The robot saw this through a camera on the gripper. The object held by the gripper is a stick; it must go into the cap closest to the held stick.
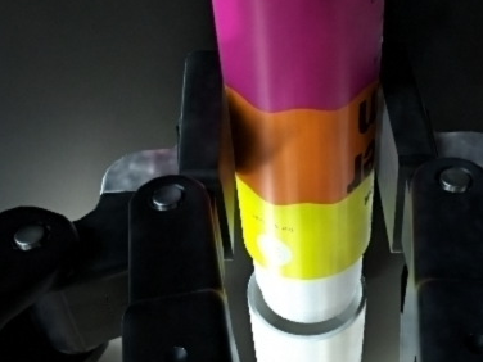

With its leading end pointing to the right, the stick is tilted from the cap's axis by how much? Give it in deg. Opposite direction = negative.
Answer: 0

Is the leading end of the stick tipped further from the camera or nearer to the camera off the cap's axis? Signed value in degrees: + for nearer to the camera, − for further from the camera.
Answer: 0
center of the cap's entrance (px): (306,289)
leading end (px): (308,284)
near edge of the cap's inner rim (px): (308,336)
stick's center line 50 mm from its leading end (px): (303,130)
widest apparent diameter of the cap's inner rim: 110 px
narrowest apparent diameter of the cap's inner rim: 88 px
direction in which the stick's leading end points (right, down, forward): [0.05, 0.72, 0.70]
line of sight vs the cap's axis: 37 deg
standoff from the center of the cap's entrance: 2.0 mm
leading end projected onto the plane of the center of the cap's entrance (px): (308,289)
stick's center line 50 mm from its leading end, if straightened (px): (304,132)
